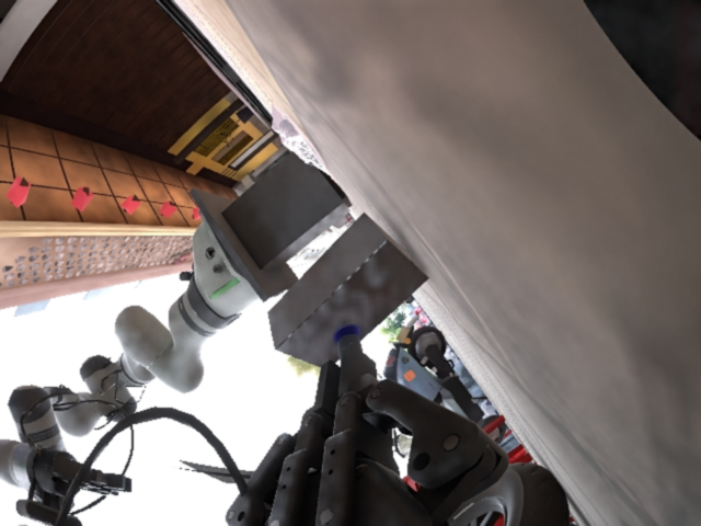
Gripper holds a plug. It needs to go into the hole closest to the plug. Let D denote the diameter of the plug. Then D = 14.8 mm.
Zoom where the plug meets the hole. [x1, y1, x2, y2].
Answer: [300, 270, 410, 380]
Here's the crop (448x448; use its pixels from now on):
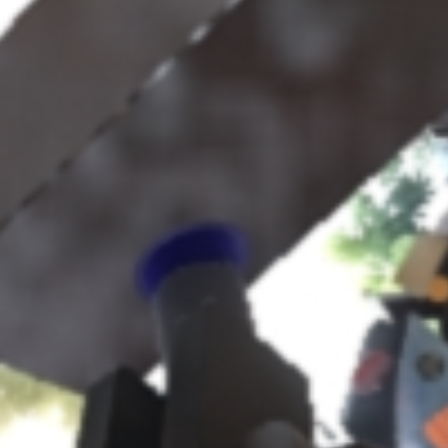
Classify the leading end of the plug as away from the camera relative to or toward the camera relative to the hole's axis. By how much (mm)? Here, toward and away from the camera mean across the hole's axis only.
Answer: 1.6 mm away
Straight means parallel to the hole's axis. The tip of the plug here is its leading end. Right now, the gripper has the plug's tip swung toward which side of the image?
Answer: Right
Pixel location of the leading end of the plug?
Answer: (199, 285)
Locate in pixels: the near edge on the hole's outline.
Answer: (178, 234)
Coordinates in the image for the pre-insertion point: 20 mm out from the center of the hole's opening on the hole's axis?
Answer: (235, 359)
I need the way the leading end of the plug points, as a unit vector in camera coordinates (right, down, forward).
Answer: [-0.13, -0.55, 0.82]
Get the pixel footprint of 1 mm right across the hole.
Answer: 6.3
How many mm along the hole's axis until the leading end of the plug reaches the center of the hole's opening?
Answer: 3.0 mm
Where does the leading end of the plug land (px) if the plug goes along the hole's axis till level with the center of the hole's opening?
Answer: (193, 271)
